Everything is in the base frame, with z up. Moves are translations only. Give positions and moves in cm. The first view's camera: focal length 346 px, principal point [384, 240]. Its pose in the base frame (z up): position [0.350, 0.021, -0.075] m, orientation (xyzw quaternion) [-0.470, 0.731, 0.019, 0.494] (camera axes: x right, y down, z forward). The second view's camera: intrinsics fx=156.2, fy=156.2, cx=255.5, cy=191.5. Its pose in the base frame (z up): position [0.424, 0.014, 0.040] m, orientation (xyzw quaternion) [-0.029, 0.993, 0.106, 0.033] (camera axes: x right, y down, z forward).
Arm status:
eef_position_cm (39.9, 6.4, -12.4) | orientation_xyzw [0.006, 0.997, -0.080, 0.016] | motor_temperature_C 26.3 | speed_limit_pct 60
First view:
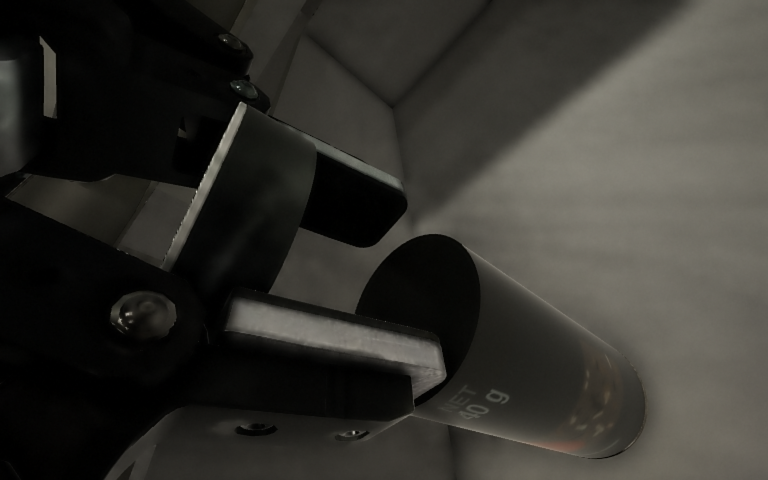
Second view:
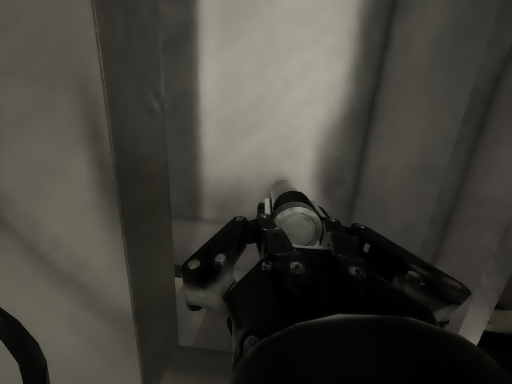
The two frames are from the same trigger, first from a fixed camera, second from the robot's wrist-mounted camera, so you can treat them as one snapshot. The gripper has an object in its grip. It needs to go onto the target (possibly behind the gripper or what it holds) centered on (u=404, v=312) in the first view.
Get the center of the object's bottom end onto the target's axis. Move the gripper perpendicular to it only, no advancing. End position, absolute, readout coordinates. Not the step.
(39.5, 6.2, -12.4)
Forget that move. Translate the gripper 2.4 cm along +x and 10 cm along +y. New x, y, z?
(42.3, 16.4, -12.4)
